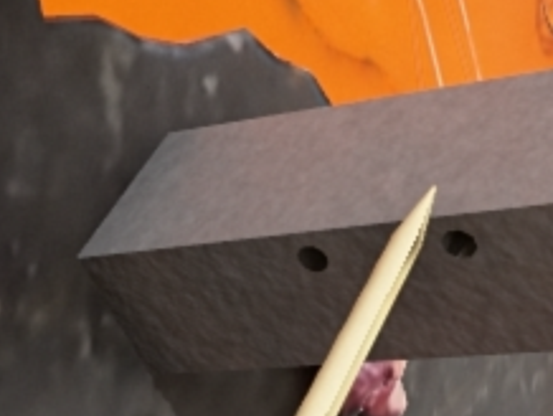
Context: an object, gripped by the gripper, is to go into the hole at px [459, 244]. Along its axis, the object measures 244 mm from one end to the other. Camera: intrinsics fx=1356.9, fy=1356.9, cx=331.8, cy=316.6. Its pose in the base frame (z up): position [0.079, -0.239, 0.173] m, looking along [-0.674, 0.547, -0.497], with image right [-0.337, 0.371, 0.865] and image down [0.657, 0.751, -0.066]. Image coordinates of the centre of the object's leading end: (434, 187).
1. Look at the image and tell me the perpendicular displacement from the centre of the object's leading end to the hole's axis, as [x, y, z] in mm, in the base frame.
[0.0, 12.5, -0.2]
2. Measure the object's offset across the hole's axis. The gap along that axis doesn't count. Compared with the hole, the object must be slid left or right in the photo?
Right
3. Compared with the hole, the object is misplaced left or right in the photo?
Left
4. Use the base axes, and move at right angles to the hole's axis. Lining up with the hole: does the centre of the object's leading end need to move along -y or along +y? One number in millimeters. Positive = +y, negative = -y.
12.5
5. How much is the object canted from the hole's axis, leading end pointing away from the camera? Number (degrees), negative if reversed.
4.4
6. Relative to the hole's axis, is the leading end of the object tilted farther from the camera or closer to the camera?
farther
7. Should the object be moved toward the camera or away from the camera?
away from the camera
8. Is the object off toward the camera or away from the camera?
toward the camera
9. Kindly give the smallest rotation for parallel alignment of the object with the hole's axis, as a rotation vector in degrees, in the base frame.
[0, 2, 4]
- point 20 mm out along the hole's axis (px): (424, 322)
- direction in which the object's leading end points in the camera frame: [0.33, -0.60, 0.73]
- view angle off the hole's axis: 42.5°
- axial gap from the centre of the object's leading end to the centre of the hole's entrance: 1.0 mm
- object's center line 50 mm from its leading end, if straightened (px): (329, 404)
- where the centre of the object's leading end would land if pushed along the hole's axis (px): (435, 184)
